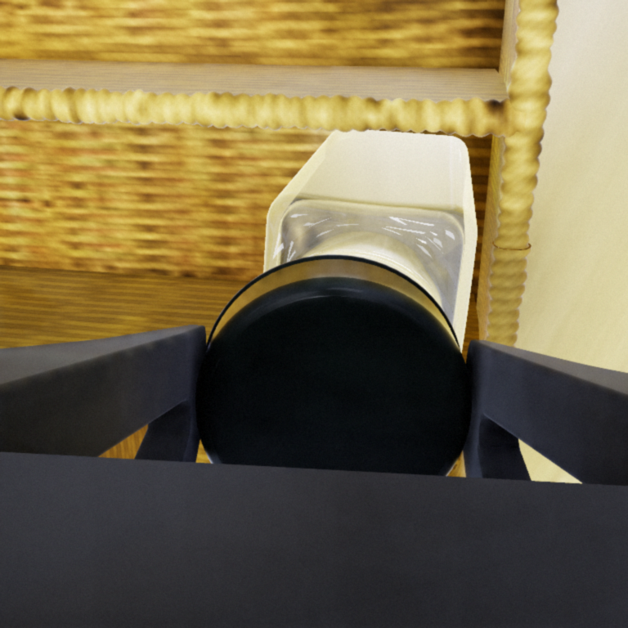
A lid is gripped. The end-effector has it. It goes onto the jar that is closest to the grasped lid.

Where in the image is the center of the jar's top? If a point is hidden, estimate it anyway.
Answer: [351, 344]
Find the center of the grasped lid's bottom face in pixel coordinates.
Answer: [332, 379]
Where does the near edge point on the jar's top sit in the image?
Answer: [380, 248]
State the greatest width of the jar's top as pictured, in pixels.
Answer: 212 px
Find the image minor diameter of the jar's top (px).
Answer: 188 px
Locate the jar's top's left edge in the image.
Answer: [250, 315]
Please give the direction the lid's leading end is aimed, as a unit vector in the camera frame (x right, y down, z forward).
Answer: [0.01, -0.33, 0.94]
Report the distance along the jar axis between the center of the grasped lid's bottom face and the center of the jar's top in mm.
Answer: 9.9 mm
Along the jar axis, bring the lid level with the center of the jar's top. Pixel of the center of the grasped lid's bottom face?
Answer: [340, 353]
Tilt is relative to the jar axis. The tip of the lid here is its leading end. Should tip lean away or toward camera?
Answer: toward
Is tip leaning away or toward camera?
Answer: away
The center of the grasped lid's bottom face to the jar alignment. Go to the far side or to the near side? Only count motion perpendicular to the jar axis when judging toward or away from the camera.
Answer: near side
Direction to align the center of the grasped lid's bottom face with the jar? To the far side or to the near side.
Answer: near side
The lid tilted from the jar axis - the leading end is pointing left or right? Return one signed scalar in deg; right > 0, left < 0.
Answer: -8
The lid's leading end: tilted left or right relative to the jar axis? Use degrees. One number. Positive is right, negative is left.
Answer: -8
